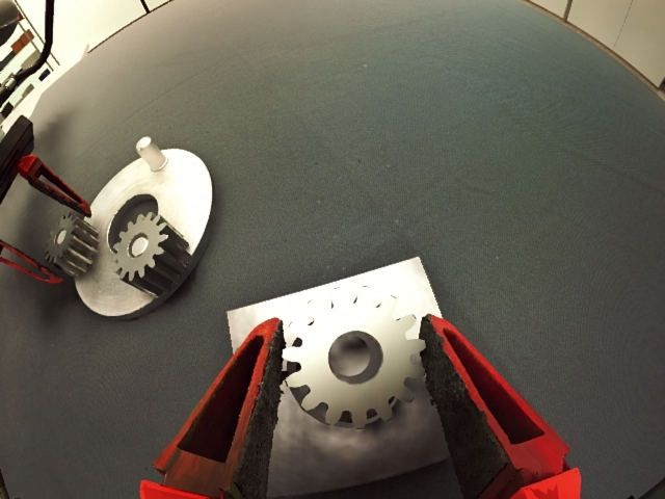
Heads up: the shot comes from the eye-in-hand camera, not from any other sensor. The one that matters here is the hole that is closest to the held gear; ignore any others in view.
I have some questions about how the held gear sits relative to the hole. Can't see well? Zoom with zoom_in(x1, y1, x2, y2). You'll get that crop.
zoom_in(240, 240, 490, 490)
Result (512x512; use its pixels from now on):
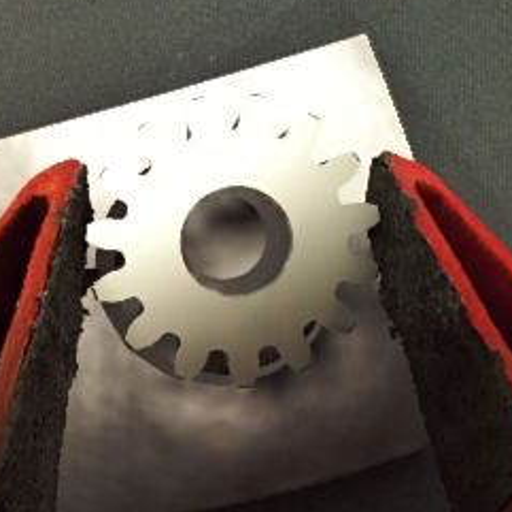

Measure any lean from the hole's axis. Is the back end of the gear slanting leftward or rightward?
It slants rightward.

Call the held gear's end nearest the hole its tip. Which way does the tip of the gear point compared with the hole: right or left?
Left

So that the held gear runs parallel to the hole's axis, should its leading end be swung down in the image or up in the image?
Down

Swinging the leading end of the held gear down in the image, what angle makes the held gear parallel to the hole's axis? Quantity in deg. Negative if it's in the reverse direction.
7

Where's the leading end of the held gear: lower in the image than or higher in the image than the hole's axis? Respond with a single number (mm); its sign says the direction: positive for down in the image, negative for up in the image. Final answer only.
-4.5
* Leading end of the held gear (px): (224, 236)
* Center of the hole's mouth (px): (216, 263)
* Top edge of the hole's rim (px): (214, 144)
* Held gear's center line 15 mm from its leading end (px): (230, 239)
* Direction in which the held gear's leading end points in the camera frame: [-0.02, 0.31, 0.95]
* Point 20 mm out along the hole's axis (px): (204, 257)
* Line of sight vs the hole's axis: 6 degrees
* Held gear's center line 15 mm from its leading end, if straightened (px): (216, 228)
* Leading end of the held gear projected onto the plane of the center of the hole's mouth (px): (226, 239)
